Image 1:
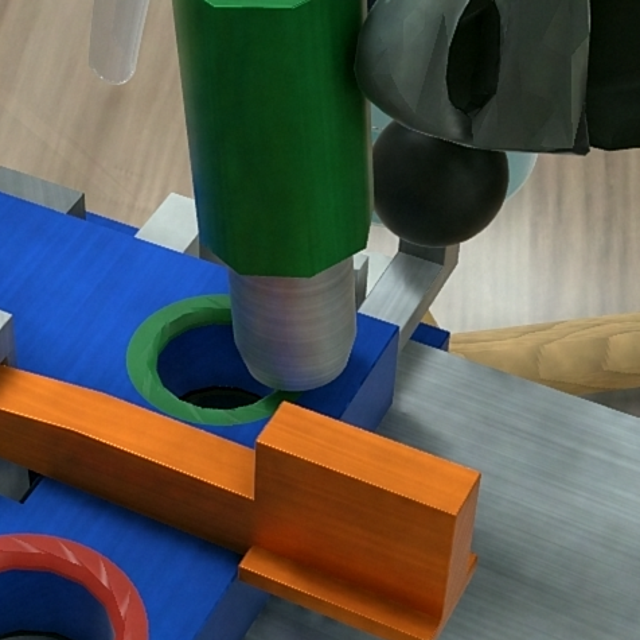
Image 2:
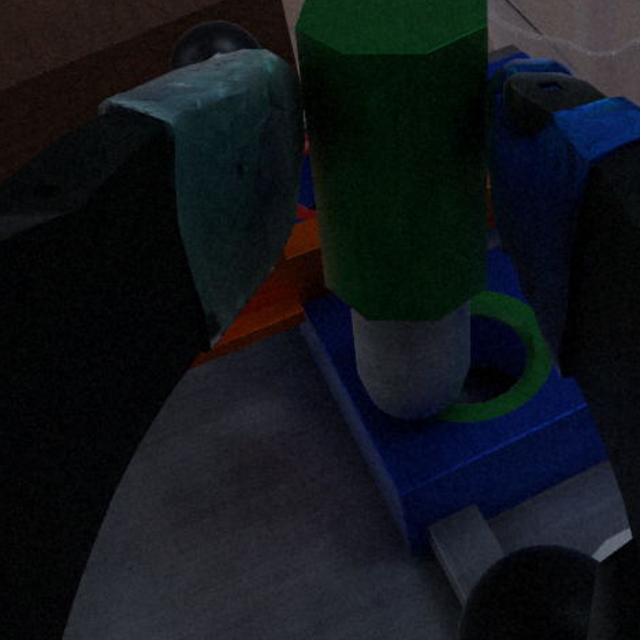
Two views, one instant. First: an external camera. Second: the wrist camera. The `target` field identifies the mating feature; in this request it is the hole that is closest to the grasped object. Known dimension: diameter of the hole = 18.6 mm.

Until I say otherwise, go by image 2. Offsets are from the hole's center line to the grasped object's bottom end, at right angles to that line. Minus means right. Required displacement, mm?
-9.0 mm

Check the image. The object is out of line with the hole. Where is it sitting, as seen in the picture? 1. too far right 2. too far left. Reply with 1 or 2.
2

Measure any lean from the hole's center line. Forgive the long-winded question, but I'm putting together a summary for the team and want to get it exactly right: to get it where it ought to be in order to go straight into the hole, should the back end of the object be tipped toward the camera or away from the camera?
Toward

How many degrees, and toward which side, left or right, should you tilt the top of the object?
4.9 degrees, left

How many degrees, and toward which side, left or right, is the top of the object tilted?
4.9 degrees, right

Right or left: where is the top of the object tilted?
right

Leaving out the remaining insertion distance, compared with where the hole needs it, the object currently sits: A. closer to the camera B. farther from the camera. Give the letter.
A
